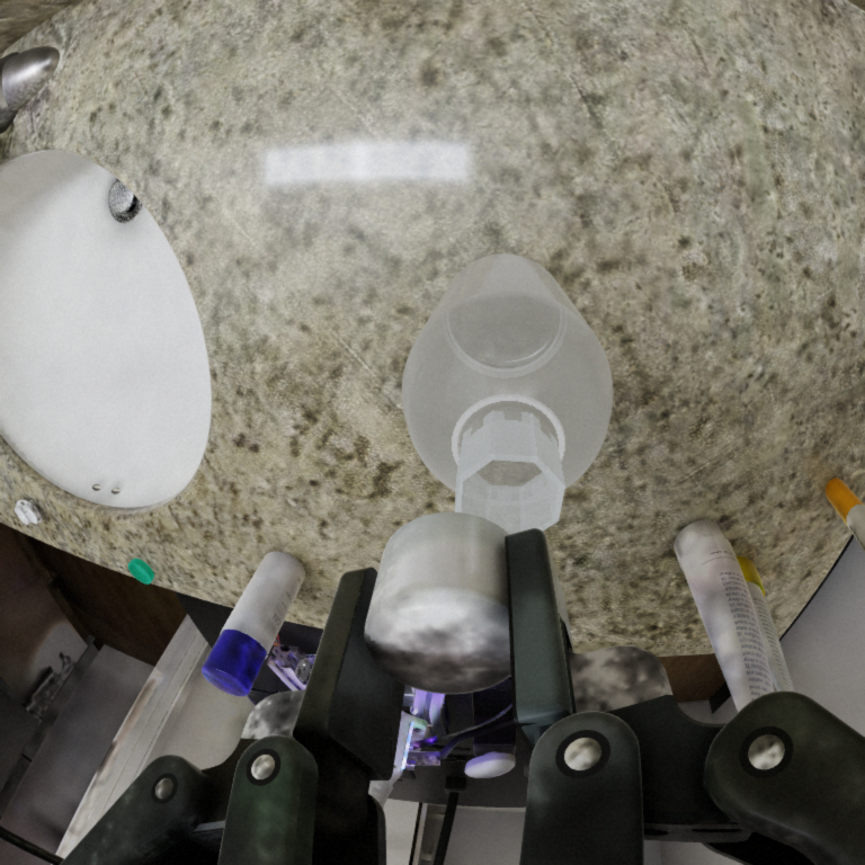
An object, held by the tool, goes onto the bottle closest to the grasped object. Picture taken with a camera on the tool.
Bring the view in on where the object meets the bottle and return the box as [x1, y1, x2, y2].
[310, 430, 610, 730]
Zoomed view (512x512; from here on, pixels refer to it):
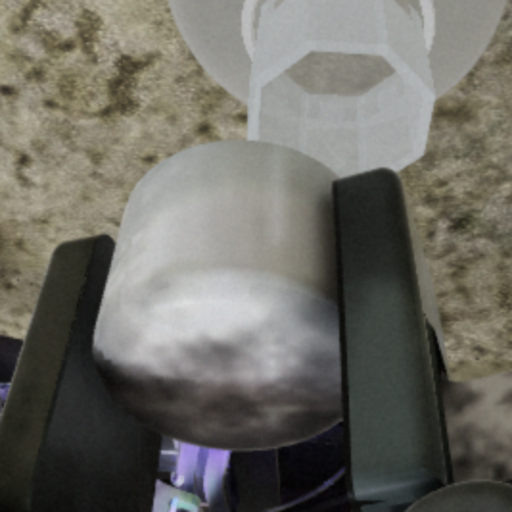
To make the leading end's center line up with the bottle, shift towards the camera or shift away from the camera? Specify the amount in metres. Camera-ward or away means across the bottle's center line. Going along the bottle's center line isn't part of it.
Towards, 0.0116 m
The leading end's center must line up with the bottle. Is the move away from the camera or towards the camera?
Towards
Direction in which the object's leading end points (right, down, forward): [0.07, -0.43, 0.90]
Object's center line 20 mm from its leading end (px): [234, 370]
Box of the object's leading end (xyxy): [124, 139, 362, 316]
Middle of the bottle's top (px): [339, 121]
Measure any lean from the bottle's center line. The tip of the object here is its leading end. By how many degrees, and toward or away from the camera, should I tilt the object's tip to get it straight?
4 degrees, toward the camera.
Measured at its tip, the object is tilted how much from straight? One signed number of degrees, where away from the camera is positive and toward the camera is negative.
+4°
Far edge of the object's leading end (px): [240, 316]
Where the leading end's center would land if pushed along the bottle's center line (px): [248, 188]
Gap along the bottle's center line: 0.0086 m
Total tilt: 5°
